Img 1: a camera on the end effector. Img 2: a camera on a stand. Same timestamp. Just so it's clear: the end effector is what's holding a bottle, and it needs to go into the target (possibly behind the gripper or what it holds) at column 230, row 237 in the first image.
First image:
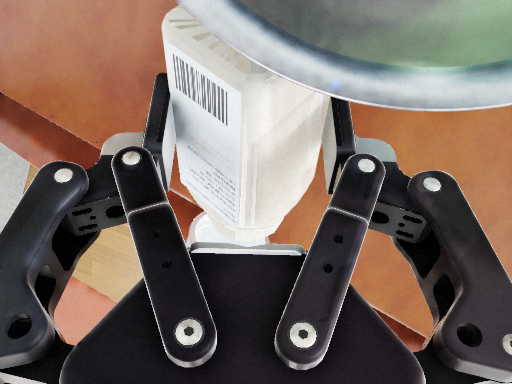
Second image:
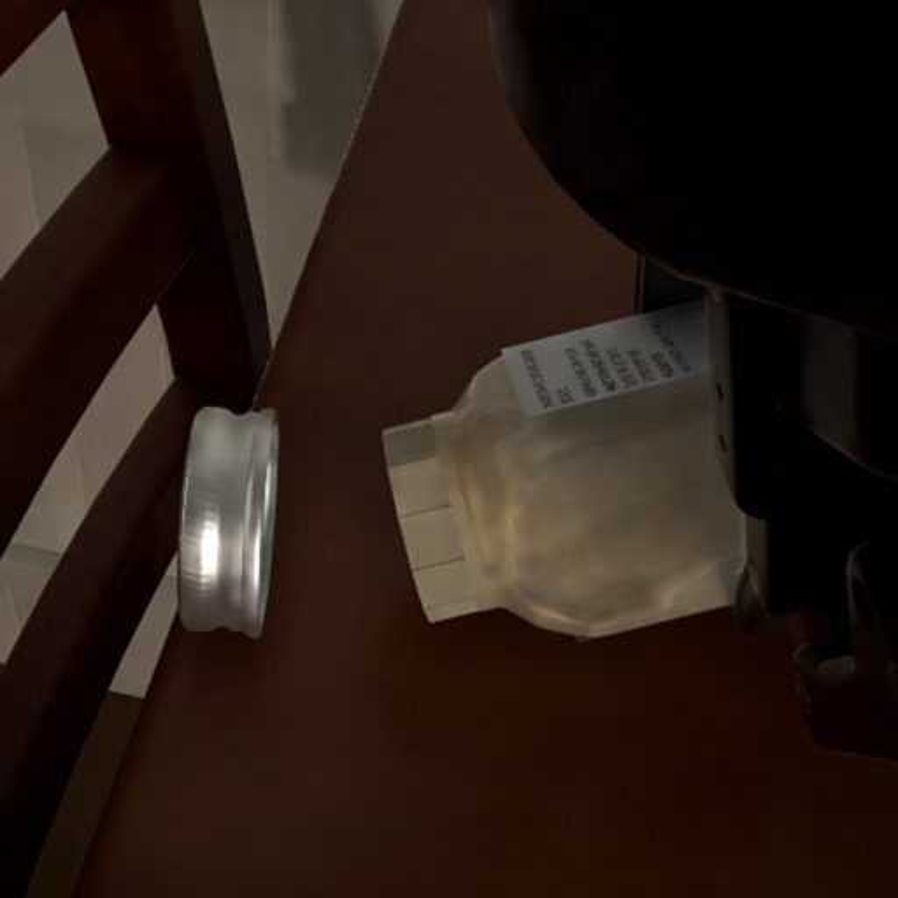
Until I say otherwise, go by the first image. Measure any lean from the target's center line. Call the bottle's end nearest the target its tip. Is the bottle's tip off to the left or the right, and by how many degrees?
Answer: The right, 11.0°
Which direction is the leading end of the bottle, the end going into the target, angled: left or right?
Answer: right
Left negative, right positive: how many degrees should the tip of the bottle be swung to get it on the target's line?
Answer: -11.0°
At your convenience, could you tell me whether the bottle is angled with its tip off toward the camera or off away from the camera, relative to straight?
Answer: Away
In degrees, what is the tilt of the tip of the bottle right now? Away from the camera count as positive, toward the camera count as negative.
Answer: +15.2°
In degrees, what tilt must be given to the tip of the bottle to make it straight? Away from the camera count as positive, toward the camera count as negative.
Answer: -15.2°
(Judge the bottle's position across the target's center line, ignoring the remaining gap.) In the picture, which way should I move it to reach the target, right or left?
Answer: left
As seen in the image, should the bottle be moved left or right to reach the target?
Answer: Left
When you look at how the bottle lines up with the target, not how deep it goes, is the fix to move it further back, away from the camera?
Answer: Yes
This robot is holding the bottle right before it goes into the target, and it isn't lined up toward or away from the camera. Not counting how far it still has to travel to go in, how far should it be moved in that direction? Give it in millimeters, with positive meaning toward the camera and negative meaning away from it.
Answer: -3.9 mm
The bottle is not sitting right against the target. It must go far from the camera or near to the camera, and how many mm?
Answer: Far from the camera, by 3.9 mm.
